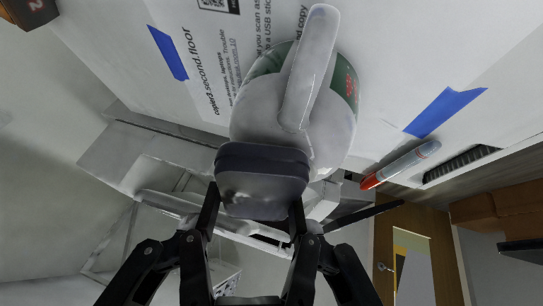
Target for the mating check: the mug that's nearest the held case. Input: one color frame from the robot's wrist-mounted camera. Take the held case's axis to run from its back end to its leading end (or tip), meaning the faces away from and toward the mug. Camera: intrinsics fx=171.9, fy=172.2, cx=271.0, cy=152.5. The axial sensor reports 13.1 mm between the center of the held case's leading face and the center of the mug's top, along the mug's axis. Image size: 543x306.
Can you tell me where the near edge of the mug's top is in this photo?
(284, 148)
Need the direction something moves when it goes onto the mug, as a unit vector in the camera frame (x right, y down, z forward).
[0.30, -0.82, 0.48]
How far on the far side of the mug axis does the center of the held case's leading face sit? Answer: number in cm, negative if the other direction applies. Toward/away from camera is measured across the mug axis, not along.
0.43
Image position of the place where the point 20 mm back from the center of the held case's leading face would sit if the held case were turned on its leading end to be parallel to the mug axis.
(252, 202)
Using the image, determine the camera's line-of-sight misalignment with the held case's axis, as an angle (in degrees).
63°
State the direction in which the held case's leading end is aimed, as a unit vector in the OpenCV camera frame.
[0.02, -0.81, 0.59]
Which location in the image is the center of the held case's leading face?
(260, 179)
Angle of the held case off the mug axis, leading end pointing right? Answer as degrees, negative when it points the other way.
-15
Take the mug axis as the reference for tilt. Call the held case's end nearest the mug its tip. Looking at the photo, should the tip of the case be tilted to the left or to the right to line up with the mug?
To the right.
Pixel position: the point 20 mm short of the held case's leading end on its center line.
(259, 202)
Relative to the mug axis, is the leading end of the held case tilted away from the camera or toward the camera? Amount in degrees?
away, 9°
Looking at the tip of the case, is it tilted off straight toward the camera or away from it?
Away
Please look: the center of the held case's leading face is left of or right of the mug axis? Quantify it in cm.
left, 0.96 cm
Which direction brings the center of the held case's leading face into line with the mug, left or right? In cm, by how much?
right, 0.96 cm
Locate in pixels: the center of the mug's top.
(276, 167)
